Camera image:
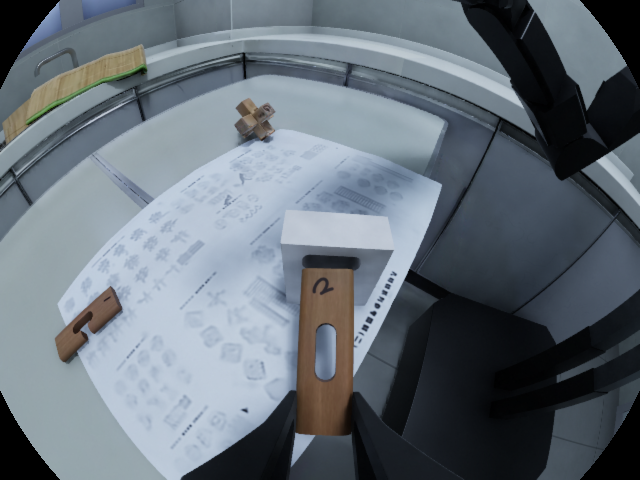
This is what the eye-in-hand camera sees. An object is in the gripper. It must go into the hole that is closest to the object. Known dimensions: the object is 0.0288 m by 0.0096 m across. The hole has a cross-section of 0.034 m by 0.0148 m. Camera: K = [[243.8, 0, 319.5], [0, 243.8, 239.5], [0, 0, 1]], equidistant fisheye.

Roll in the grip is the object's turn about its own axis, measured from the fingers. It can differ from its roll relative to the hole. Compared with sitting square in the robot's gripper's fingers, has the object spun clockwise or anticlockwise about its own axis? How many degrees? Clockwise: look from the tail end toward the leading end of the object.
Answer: anticlockwise, 1°
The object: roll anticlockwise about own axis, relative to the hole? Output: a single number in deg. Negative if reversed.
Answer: 6
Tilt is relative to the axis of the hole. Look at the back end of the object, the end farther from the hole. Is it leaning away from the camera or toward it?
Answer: Away
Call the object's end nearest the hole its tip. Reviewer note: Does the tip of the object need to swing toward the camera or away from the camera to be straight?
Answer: The tip needs to swing 15° away from the camera.
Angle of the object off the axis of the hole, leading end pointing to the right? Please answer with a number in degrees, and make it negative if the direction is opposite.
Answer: 1
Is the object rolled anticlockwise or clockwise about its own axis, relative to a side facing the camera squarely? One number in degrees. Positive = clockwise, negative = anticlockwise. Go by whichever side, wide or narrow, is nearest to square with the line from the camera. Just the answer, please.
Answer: -1
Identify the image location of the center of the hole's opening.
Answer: [331, 263]
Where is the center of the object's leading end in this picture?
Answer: [327, 271]
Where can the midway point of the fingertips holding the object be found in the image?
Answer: [324, 399]
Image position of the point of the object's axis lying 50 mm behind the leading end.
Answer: [325, 362]
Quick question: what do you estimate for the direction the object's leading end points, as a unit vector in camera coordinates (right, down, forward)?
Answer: [0.03, -0.91, 0.42]
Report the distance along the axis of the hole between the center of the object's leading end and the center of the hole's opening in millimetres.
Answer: 5 mm
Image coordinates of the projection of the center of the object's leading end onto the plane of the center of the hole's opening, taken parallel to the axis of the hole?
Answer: [327, 263]
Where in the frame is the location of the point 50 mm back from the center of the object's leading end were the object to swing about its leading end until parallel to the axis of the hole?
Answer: [327, 361]
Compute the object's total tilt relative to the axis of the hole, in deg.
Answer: 15°
